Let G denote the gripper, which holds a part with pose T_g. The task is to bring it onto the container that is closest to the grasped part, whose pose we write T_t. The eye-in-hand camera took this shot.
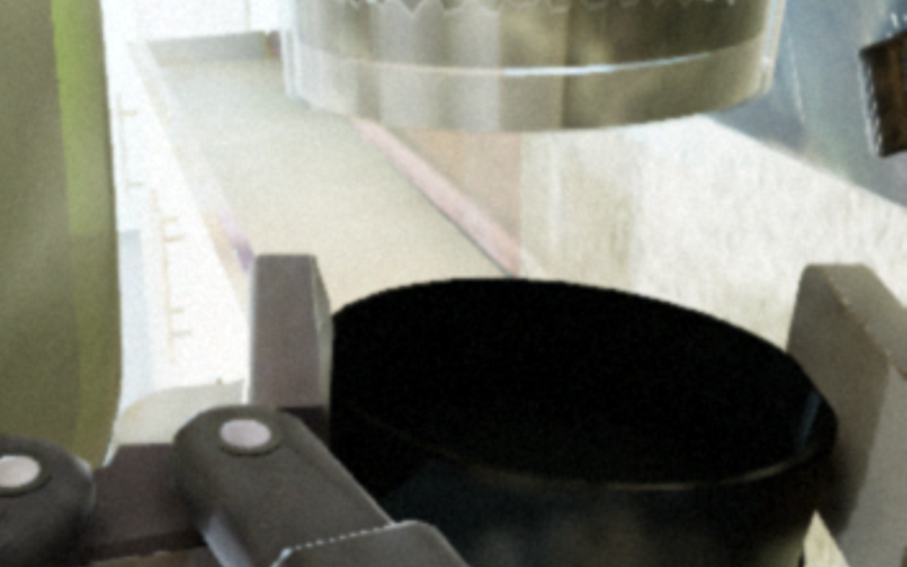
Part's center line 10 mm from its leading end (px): [553, 452]
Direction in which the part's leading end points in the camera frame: [0.05, -0.91, -0.42]
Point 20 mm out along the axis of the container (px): [519, 268]
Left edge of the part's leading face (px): [308, 336]
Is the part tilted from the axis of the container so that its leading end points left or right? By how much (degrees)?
7° right
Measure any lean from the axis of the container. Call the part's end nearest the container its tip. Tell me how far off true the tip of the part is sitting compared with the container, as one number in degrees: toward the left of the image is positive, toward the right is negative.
-7°
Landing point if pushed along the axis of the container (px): [573, 94]
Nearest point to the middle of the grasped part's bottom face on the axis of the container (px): [518, 344]
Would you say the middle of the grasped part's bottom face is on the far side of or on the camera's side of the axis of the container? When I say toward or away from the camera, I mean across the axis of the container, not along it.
Camera's side
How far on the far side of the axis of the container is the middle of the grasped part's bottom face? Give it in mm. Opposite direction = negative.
-6.7
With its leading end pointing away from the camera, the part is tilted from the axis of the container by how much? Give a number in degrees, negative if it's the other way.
-1
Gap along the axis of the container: 28.7 mm
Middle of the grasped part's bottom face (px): [566, 367]
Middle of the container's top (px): [522, 81]
